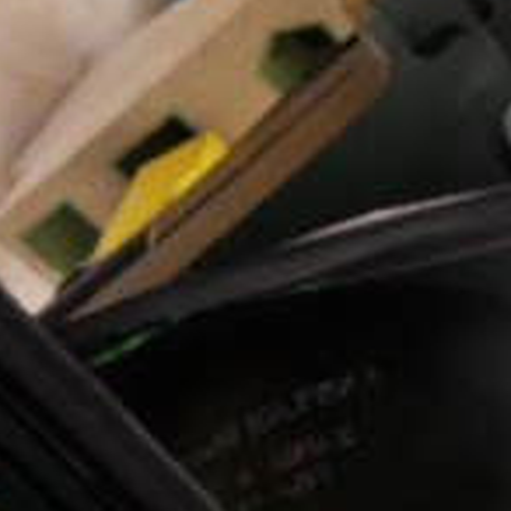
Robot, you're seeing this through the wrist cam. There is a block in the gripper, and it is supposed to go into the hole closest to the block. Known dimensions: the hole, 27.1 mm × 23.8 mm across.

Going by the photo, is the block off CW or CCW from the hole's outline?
It's off 9° CW.

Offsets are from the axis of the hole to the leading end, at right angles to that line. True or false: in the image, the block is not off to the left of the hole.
True

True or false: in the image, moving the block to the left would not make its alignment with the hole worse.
True
